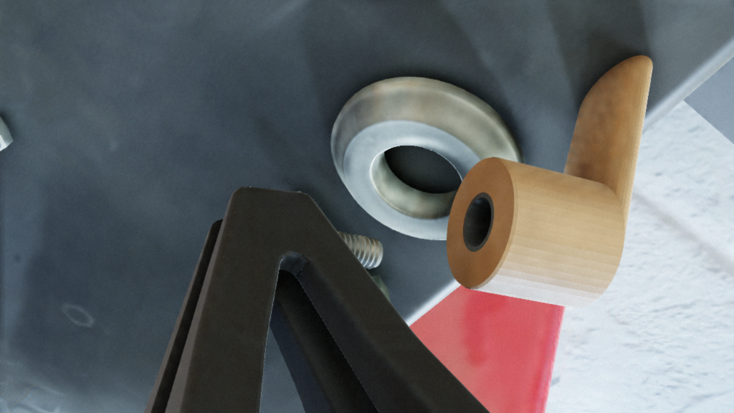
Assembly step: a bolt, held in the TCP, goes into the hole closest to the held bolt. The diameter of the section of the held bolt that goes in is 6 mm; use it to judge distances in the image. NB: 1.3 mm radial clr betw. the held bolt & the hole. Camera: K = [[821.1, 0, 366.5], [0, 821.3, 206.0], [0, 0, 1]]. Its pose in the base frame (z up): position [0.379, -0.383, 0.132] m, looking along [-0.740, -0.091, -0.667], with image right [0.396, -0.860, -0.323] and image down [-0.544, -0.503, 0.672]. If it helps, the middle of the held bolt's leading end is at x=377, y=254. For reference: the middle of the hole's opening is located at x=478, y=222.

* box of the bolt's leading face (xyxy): [369, 238, 384, 270]
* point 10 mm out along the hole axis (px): x=425, y=210
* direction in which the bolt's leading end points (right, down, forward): [0.88, 0.19, 0.43]
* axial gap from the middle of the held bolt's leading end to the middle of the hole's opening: 8.3 mm
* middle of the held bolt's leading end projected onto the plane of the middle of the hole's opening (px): x=416, y=261
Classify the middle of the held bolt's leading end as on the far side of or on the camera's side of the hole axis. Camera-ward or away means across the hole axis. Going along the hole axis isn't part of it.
far side
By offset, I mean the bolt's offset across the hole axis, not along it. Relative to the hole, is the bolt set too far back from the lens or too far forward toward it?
Too far back from the lens, 21.6 mm.
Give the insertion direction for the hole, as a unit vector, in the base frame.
[0.00, -0.92, -0.40]
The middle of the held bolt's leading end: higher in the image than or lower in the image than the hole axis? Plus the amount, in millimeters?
lower, 9.3 mm
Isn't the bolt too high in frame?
No
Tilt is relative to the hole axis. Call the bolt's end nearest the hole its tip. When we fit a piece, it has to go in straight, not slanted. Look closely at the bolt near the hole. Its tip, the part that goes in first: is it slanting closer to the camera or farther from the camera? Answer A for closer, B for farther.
B
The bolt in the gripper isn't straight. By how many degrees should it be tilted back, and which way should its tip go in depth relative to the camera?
5.0°, tip toward the camera
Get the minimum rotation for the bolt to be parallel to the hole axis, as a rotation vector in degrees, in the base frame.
[-3, -2, 4]
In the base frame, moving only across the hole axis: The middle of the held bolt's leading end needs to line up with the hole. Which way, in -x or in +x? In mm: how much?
+x, 22.9 mm
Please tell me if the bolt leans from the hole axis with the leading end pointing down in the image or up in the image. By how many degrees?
up, 0.2°
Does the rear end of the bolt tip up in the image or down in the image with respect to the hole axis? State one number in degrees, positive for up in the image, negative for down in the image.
-0.2
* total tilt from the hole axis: 5.0°
